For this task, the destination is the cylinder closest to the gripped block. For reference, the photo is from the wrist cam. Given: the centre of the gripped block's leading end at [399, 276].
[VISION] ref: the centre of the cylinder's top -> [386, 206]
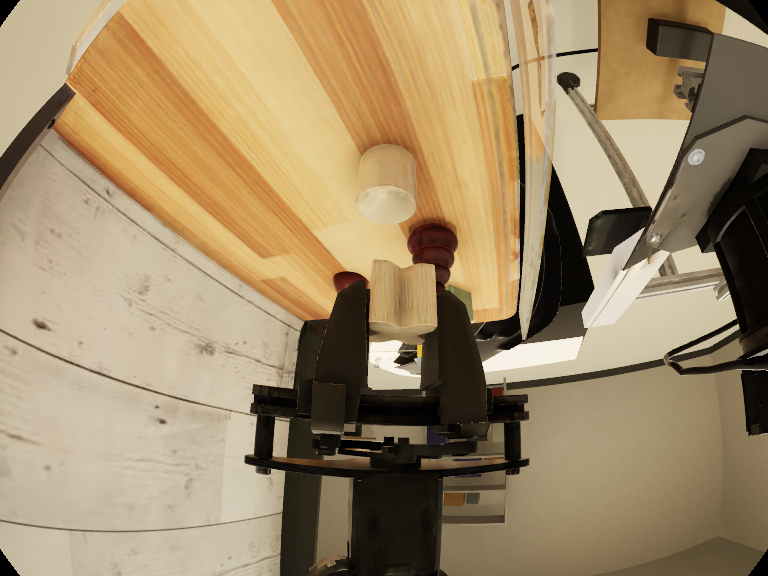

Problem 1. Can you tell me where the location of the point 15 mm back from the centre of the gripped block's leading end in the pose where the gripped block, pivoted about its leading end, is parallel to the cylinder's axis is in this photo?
[398, 311]

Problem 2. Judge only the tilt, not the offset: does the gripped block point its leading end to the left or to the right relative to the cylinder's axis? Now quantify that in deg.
0°

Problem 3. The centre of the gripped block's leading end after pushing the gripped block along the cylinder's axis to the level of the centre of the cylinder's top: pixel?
[400, 207]

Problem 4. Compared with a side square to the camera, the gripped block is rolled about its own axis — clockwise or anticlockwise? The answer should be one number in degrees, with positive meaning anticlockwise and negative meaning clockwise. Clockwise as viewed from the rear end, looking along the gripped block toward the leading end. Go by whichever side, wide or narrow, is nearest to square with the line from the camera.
-9

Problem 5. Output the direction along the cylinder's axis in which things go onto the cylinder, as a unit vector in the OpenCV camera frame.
[0.04, -0.89, 0.44]

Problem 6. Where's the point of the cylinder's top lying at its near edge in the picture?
[386, 184]

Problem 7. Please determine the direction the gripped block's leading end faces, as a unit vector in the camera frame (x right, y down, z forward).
[0.03, -0.90, 0.44]

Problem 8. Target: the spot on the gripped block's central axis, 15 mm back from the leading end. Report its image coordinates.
[398, 311]
